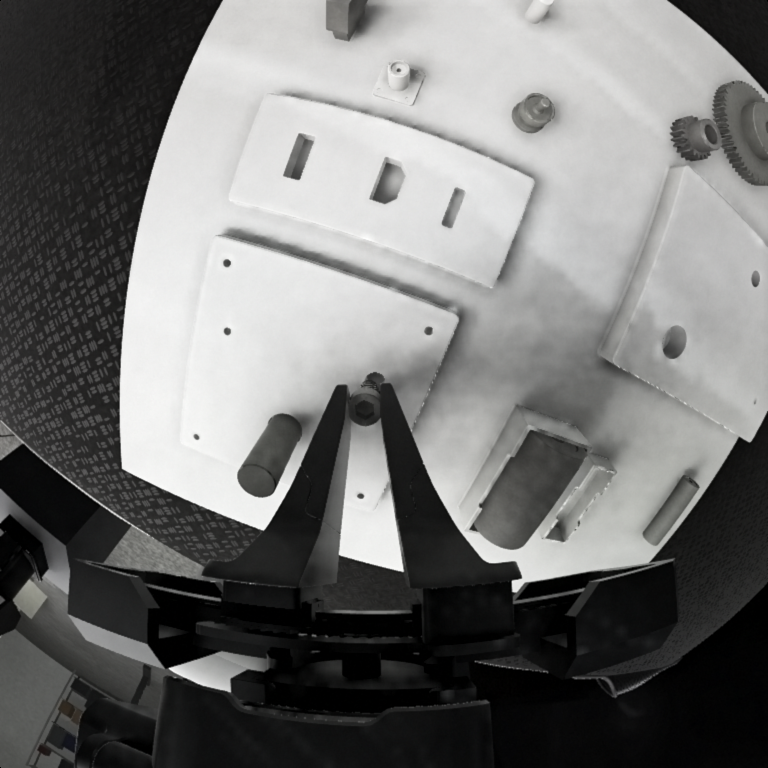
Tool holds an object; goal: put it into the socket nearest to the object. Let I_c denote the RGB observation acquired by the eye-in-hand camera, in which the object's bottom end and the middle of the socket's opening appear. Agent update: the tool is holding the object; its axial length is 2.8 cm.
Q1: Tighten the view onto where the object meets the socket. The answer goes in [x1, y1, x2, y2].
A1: [300, 360, 400, 460]
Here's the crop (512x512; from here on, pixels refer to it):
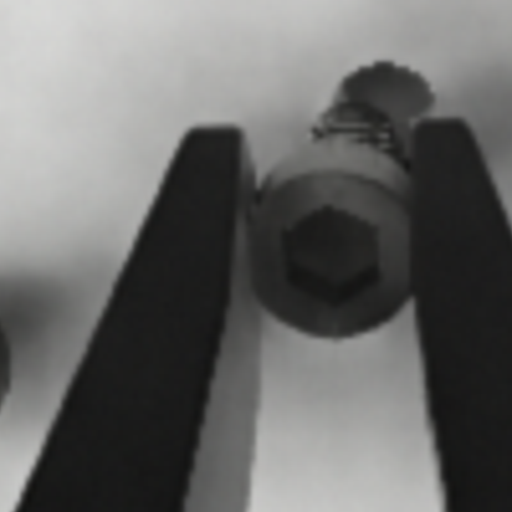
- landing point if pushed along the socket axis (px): (353, 144)
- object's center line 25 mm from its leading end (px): (334, 241)
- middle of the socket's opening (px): (384, 114)
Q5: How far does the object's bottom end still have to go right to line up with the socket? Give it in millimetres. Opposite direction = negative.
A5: 2.1
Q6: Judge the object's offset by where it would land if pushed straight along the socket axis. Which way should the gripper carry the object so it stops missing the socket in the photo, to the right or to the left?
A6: It should carry it to the right.
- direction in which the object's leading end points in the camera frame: [0.02, -0.26, 0.97]
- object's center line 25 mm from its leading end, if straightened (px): (327, 279)
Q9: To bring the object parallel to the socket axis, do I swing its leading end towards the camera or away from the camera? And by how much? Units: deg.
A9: towards, 7°
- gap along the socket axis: 0.6 mm
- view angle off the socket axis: 22°
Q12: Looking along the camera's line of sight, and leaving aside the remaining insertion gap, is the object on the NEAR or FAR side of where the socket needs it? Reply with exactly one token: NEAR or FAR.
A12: FAR
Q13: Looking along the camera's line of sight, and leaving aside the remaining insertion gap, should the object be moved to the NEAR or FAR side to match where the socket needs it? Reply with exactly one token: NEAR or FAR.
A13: NEAR
